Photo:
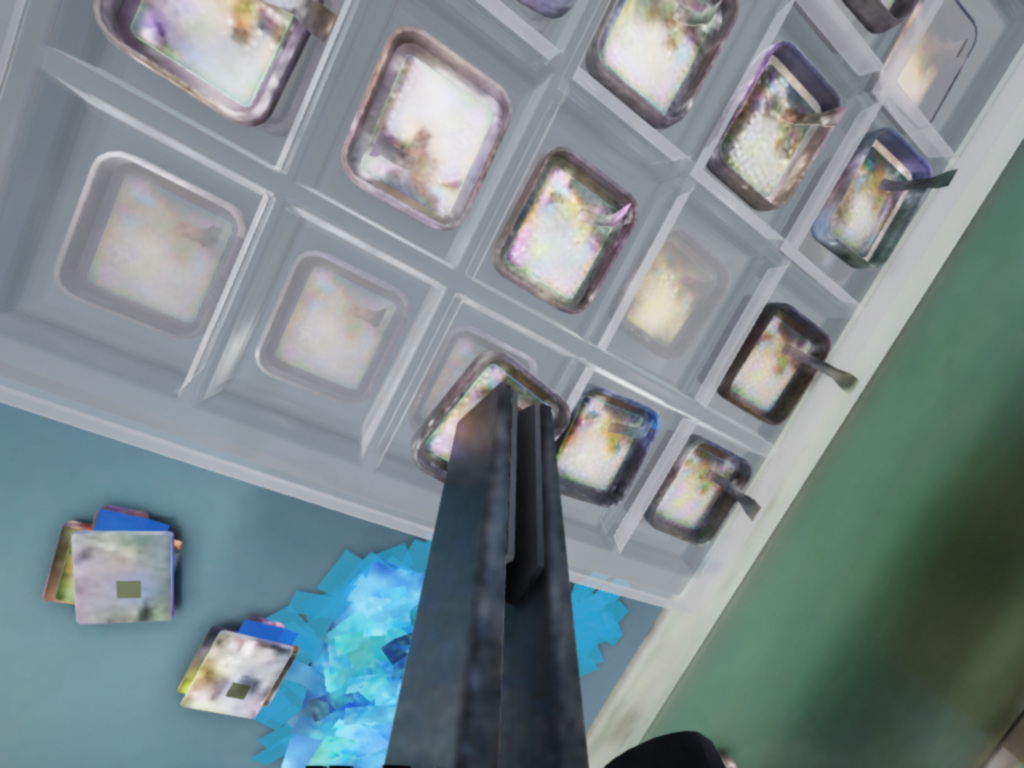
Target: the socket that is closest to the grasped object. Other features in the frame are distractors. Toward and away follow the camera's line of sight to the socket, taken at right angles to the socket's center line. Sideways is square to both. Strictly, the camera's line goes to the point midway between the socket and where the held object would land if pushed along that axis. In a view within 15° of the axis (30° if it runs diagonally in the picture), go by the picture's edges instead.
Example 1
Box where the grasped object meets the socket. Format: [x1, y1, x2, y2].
[260, 170, 680, 590]
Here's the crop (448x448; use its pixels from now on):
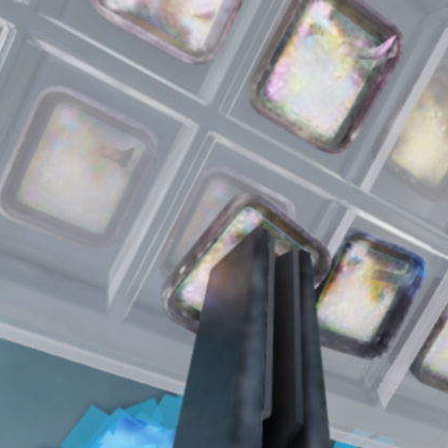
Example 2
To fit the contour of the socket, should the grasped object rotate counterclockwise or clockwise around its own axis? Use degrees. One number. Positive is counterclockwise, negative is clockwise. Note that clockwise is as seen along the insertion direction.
11
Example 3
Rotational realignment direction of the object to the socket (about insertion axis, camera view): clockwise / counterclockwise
counterclockwise
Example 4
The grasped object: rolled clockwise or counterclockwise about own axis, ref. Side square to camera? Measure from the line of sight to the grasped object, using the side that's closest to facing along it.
Counterclockwise
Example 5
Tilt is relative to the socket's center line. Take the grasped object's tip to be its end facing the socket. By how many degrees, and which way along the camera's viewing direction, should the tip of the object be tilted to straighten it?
6° away from the camera
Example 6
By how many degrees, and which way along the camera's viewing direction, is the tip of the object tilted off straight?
6° toward the camera
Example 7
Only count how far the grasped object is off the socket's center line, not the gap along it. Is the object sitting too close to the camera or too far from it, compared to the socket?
Too far
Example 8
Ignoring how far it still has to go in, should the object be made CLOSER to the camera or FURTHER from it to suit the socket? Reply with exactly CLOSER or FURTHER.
CLOSER
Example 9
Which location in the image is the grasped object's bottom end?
x=243, y=271
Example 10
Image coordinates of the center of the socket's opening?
x=239, y=259
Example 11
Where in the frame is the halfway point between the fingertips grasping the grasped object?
x=259, y=263
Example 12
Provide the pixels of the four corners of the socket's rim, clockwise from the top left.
x=218, y=131, x=349, y=203, x=257, y=368, x=122, y=320
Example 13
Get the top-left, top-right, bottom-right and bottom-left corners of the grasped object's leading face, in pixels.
x=243, y=180, x=328, y=248, x=244, y=349, x=150, y=295
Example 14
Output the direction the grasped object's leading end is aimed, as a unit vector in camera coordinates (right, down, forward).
[-0.30, -0.33, 0.90]
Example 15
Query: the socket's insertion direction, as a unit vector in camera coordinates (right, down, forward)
[-0.25, -0.25, 0.94]
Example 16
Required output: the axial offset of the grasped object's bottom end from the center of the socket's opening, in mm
3.0
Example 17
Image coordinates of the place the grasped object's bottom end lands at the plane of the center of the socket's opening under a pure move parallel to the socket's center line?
x=242, y=267
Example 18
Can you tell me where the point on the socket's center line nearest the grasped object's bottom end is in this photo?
x=241, y=262
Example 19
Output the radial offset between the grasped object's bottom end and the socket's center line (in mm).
3.1
